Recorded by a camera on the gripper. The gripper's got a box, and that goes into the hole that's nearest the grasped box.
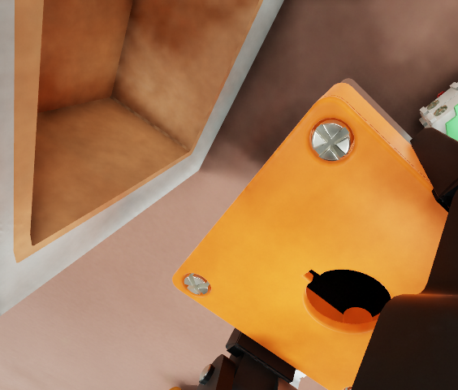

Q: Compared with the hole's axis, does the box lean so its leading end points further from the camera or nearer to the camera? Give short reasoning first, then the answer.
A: Leading end at (270,161)
50 mm back along its center line: (373,248)
If it were straight, that would be at (381,241)
The difference has a component of 1.9 px further from the camera
At about 1.25 px/mm, that's 1.9 / 1.25 = 1.5 mm
Its rear end leans asin(1.5 / 50) = 2° that way, so its leading end points nearer to the camera
So: nearer
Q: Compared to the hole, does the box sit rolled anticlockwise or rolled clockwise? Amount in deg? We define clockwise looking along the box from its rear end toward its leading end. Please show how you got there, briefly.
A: Across its leading end, its midline runs from (221,220) to (339,78)
Matched to the hole, that would run from (222,219) to (339,78)
So it's rolled about 1° clockwise
So: clockwise, 1°
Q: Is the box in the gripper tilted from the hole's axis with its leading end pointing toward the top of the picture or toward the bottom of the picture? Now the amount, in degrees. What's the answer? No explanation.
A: up, 5°
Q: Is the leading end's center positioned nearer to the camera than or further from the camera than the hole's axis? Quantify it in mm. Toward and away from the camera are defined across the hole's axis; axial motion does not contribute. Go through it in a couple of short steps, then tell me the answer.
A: Leading end at (270,161), hole at (163,100)
Gap along the axis ≈ 34.1 mm
Pushed straight in, it lands at (182,98)
Its miss has a component of 13.7 px further from the camera
Scale that way ≈ 1.56 px/mm
Offset = 13.7 / 1.56 = 8.8 mm
So: further, 8.8 mm
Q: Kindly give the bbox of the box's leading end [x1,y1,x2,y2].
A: [167, 72, 346, 281]
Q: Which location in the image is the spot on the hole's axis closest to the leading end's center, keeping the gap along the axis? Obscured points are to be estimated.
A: (262,169)
